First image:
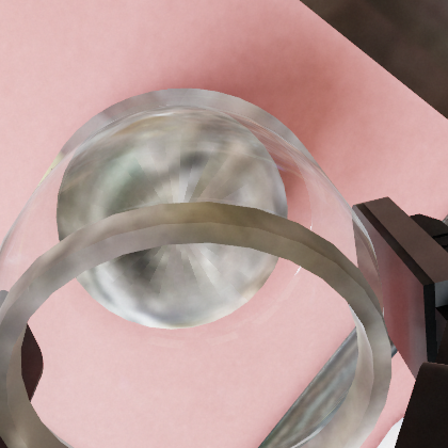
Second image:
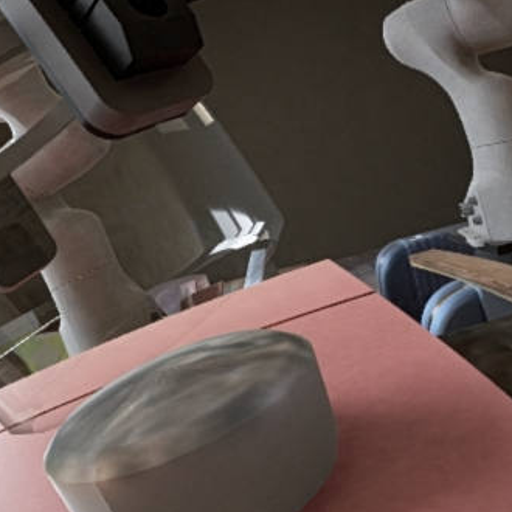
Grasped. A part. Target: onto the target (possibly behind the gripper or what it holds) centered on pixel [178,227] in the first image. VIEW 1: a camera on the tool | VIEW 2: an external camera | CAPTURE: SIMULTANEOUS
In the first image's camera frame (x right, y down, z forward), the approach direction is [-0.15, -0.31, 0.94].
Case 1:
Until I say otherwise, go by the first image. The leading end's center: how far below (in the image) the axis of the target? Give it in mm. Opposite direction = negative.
-1
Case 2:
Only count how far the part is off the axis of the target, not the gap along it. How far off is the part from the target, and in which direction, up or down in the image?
1 mm up
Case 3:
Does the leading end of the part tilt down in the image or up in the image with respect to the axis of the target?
Up
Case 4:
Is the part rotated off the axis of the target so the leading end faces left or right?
Right
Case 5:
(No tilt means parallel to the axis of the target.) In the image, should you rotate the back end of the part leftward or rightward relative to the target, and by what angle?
Rightward, 3°
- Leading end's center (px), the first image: (187, 233)
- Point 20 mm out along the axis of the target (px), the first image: (182, 243)
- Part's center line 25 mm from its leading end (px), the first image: (189, 281)
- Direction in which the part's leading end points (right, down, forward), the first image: [-0.09, -0.52, 0.85]
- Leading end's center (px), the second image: (147, 326)
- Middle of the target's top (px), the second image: (161, 373)
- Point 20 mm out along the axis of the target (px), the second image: (127, 295)
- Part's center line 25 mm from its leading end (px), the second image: (79, 238)
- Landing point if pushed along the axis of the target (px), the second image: (167, 372)
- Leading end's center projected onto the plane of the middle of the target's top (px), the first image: (184, 224)
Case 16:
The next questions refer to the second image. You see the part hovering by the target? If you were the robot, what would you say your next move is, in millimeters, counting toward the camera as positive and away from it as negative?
-2 mm
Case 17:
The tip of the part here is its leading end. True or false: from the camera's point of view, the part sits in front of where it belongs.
True
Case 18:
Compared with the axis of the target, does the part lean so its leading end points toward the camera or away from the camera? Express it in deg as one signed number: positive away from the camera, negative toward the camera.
0
